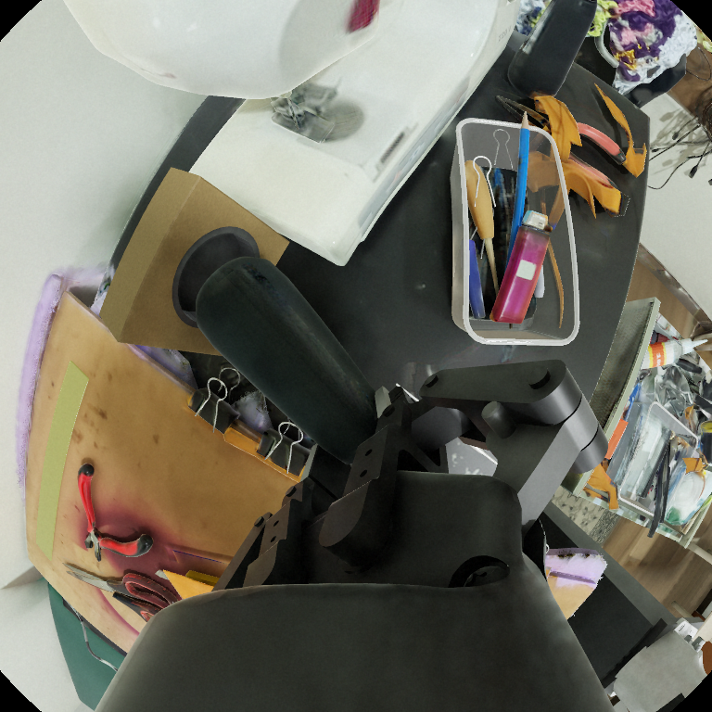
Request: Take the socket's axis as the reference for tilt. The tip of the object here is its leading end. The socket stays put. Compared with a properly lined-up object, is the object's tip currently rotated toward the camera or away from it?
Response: The tip is rotated 16° toward the camera.
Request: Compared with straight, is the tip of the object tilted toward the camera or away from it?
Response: The tip is tilted 16° toward the camera.
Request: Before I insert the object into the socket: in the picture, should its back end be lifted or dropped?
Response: Lifted
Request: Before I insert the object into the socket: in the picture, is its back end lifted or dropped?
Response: Dropped
